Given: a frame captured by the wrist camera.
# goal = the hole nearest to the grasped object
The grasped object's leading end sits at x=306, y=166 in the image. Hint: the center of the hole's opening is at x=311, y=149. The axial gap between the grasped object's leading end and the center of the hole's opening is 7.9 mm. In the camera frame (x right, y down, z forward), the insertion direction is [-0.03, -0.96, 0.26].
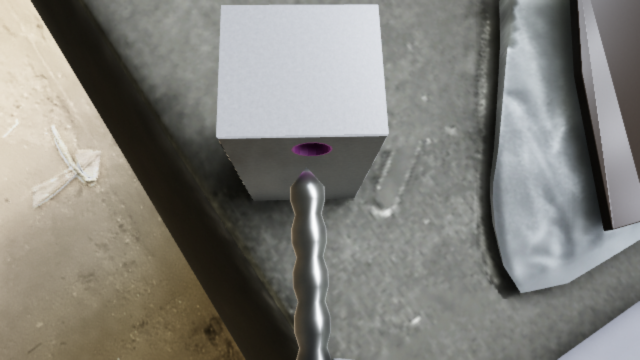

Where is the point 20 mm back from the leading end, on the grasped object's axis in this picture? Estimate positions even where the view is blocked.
x=309, y=235
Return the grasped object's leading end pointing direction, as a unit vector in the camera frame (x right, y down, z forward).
[-0.04, -0.98, 0.18]
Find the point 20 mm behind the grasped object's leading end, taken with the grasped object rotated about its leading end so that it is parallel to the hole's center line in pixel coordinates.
x=308, y=235
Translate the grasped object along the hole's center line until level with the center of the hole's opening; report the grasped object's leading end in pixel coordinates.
x=305, y=141
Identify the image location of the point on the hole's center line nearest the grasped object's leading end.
x=312, y=173
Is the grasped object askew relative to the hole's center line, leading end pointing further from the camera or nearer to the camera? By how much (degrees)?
5° nearer
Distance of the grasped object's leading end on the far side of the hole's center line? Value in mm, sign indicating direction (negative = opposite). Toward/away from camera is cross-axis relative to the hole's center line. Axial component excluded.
-7.2
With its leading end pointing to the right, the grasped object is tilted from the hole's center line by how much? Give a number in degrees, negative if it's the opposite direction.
-1
